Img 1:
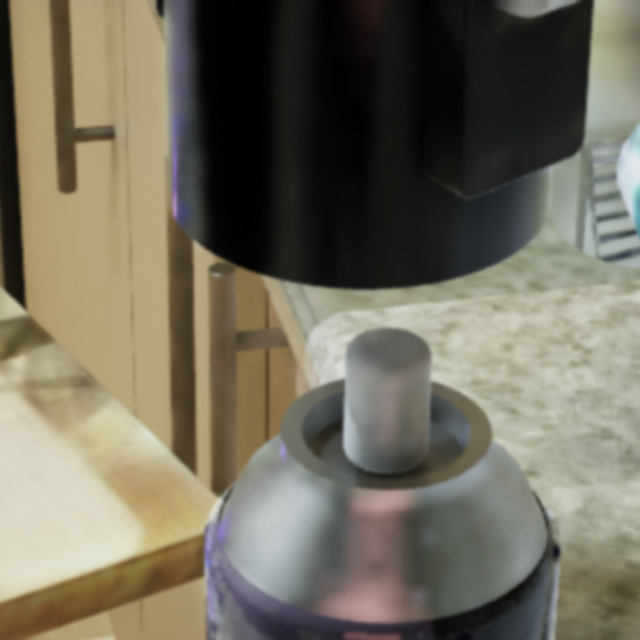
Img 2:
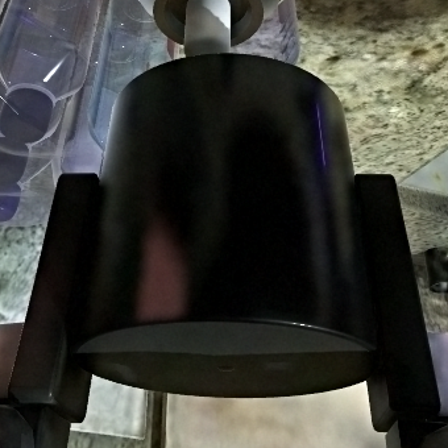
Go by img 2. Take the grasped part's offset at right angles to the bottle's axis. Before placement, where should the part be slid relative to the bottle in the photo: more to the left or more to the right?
It should be slid more to the left.

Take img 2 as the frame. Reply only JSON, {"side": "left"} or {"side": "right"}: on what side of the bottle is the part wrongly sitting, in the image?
{"side": "right"}

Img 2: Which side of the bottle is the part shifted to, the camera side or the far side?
The camera side, 1.6 mm.

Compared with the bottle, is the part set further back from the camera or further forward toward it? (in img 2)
Further forward
